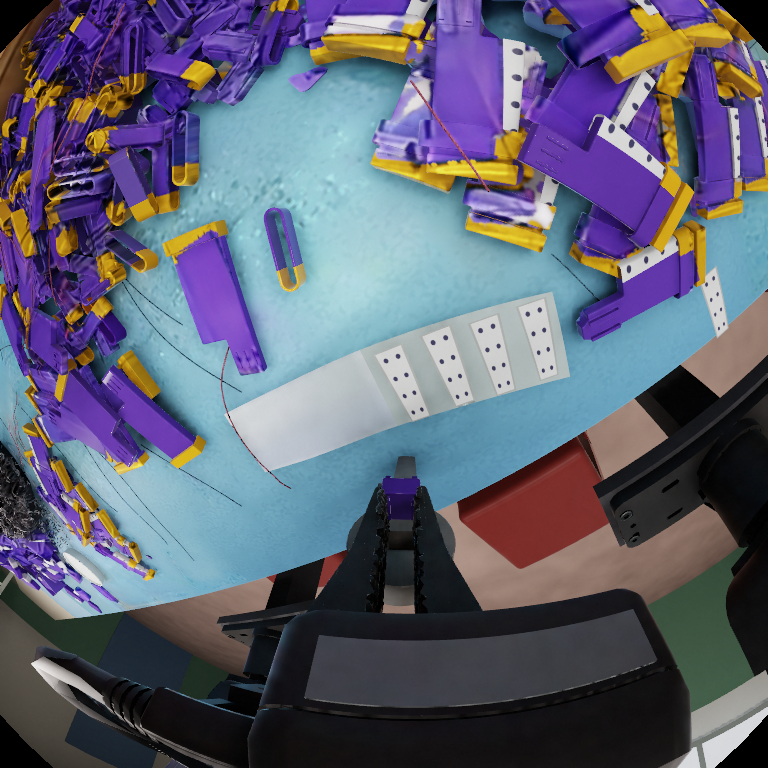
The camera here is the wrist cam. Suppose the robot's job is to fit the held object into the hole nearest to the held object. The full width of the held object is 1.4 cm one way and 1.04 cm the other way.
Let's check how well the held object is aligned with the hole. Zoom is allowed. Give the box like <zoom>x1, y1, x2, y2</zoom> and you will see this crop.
<zoom>330, 450, 460, 580</zoom>
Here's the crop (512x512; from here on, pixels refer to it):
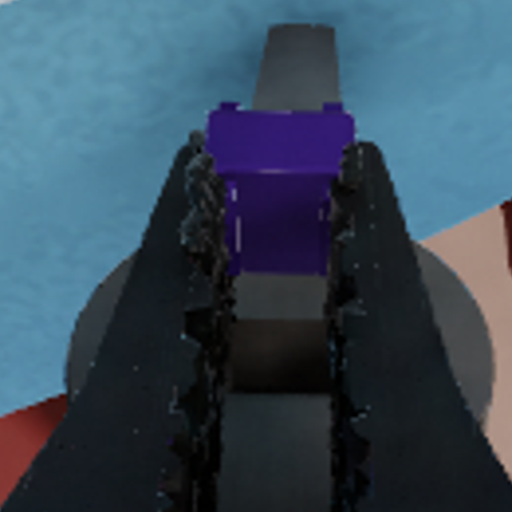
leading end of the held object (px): (281, 247)
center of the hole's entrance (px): (279, 356)
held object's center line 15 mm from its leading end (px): (280, 183)
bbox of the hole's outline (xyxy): [211, 317, 344, 396]
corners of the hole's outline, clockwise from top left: (220, 317), (344, 320), (341, 396), (211, 391)
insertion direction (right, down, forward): [0.05, 0.88, 0.47]
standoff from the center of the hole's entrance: 20.8 mm
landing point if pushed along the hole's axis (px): (283, 360)

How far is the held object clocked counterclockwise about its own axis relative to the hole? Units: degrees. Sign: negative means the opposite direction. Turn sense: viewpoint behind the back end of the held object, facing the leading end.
+1

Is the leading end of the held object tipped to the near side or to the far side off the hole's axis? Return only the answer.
far side

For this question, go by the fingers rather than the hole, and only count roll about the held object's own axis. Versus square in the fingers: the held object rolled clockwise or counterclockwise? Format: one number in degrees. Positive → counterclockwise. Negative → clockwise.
-1

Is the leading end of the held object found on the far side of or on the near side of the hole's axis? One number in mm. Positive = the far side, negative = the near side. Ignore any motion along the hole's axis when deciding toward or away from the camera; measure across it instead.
-0.6

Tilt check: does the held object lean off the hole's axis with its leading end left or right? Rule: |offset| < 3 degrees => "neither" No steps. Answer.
neither
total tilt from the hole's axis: 16 degrees
